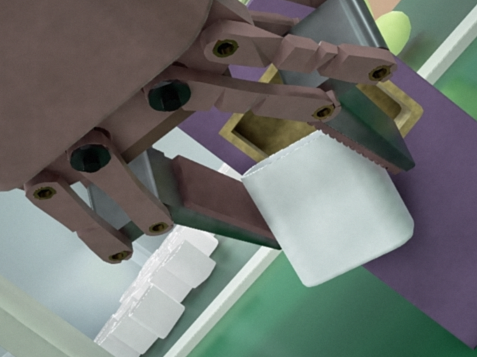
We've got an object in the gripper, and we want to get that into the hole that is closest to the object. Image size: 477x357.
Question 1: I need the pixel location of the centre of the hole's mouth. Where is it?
x=322, y=121
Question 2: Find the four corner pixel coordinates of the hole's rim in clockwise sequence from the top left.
x=310, y=27, x=414, y=110, x=334, y=210, x=230, y=131
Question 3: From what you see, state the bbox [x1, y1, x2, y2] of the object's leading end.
[261, 113, 408, 263]
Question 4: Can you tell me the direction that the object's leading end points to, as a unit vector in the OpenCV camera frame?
[0.26, -0.24, 0.94]
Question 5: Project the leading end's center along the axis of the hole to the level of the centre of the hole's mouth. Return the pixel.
x=330, y=185
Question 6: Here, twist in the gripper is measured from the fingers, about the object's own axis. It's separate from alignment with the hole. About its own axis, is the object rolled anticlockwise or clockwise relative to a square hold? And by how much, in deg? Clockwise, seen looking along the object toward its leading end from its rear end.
Clockwise, 6°
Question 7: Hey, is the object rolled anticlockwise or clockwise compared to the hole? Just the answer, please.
Clockwise
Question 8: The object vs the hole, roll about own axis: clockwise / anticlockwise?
Clockwise
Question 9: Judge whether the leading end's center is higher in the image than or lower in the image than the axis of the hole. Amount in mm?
Lower, 24.7 mm
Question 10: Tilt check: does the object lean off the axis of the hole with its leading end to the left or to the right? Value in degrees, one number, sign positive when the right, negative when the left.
15
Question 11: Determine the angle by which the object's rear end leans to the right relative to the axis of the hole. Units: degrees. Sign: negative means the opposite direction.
-15
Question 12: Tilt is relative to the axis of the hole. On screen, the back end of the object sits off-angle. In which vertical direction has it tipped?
Down
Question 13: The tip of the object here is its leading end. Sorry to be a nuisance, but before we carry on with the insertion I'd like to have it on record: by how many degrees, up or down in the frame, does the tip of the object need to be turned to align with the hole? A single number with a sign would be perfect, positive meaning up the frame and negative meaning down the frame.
-4°
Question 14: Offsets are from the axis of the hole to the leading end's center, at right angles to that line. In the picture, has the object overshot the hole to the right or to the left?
It has overshot to the right.
